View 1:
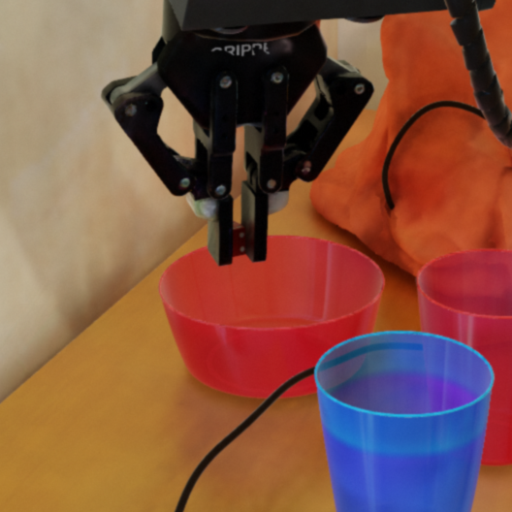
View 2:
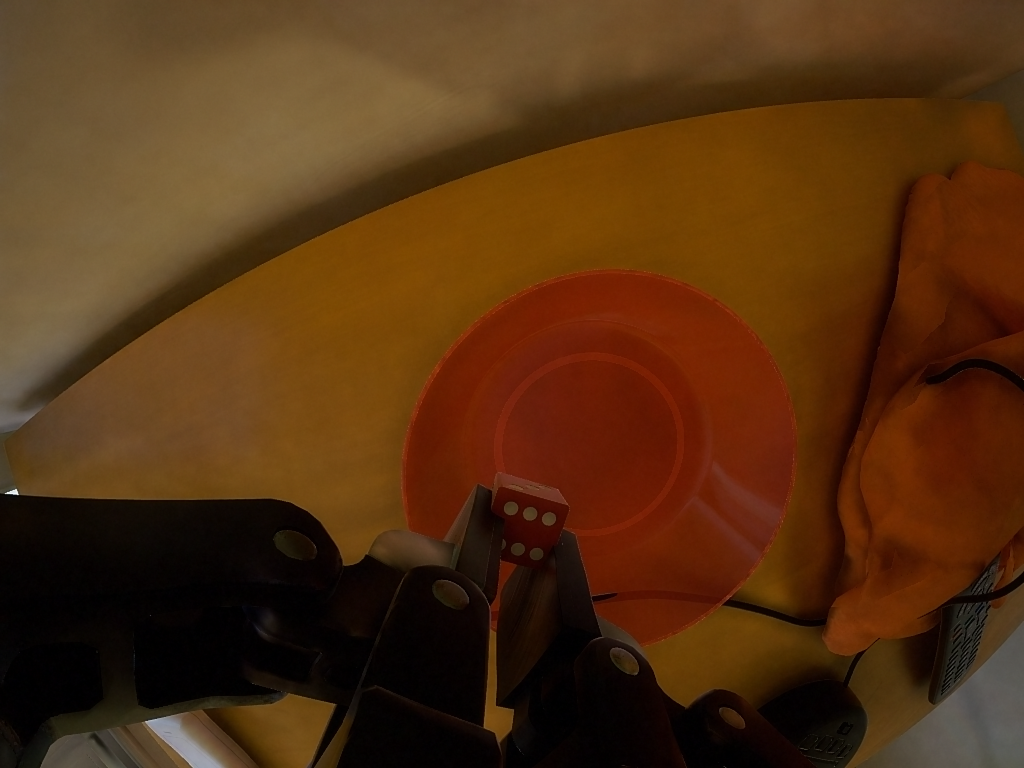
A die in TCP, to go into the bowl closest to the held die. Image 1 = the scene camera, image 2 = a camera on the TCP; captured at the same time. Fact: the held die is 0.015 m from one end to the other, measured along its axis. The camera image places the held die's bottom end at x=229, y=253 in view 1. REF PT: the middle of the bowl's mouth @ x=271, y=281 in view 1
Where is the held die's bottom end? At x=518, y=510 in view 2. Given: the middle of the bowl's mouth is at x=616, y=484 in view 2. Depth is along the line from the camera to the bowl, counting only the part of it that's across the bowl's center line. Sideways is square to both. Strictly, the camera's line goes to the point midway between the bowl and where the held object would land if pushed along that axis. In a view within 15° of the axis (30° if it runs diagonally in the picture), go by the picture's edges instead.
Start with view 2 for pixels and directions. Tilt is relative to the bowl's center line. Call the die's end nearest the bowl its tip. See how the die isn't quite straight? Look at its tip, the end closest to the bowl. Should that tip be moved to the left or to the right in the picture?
Right
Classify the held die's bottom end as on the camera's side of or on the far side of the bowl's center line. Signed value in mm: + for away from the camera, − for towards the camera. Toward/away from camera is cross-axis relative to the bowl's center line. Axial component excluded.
-13
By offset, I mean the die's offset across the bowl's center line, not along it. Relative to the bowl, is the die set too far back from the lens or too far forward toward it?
Too far forward toward the lens, 13 mm.
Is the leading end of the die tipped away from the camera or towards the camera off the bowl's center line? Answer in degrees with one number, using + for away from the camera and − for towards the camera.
3
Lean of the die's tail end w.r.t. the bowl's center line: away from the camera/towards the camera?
towards
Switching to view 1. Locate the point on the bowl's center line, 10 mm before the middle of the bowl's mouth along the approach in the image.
x=271, y=264
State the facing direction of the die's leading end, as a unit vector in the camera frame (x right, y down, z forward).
[0.02, 0.95, 0.31]
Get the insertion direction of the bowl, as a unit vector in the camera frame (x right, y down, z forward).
[0.00, 0.92, 0.39]
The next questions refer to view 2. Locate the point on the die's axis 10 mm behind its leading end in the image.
x=522, y=524
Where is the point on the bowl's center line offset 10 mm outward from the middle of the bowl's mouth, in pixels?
x=624, y=496
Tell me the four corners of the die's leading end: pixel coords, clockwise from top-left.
x=496, y=470, x=559, y=488, x=538, y=547, x=477, y=530
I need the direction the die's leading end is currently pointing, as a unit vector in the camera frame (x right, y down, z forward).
[-0.06, -0.02, 1.00]
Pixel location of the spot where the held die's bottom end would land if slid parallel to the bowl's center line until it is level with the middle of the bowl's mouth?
x=517, y=476
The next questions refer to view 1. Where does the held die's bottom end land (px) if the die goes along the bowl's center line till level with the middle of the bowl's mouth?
x=231, y=297
